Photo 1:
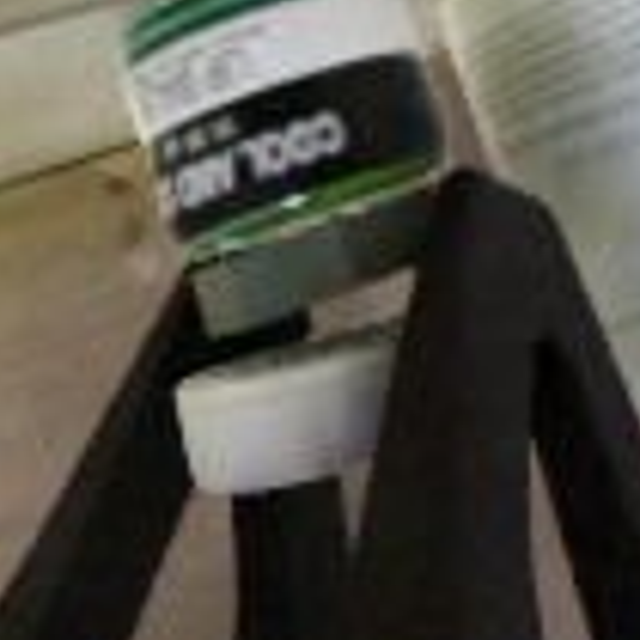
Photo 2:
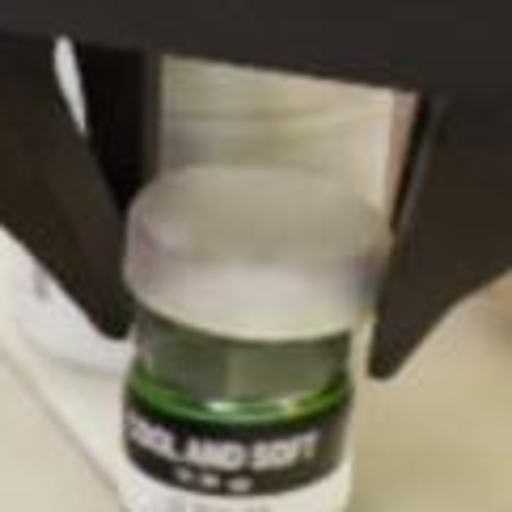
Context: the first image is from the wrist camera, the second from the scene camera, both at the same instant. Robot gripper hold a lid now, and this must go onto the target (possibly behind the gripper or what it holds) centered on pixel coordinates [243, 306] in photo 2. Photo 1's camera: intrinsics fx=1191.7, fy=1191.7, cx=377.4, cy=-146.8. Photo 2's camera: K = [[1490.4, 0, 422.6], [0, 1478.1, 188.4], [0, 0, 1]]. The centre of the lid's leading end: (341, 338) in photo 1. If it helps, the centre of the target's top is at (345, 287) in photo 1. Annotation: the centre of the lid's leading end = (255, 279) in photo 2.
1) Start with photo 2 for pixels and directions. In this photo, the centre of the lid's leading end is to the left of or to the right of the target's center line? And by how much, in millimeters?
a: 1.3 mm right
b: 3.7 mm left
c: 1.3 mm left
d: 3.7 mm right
a
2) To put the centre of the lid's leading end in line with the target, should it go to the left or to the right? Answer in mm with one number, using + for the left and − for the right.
1.3
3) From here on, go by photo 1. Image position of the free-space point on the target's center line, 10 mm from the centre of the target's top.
(379, 392)
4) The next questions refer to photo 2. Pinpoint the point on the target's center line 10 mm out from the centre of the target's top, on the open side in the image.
(247, 232)
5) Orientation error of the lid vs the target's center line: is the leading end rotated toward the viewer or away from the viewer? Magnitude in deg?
Away, 5°
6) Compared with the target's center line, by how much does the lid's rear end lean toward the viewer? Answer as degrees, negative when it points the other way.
5
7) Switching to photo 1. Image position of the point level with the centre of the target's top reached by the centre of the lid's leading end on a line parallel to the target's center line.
(327, 294)
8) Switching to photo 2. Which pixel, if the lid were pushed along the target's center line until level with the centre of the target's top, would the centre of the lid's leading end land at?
(254, 310)
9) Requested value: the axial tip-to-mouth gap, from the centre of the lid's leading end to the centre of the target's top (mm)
4.3 mm
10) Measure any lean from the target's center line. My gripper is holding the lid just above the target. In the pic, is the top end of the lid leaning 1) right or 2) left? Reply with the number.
1
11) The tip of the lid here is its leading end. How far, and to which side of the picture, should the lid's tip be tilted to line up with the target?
3° to the right
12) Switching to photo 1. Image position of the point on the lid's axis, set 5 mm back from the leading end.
(354, 393)
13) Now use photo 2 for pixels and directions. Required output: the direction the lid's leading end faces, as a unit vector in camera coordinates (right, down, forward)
[-0.14, 0.92, 0.37]
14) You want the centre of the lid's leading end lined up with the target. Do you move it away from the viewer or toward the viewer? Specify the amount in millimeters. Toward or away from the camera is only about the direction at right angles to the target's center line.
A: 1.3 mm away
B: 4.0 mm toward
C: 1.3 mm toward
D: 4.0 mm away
A
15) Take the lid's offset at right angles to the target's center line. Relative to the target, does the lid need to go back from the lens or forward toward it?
Back from the lens, 1.3 mm.
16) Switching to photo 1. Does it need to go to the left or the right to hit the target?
right
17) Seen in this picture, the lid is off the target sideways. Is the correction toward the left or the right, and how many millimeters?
Toward the right, 1.8 mm
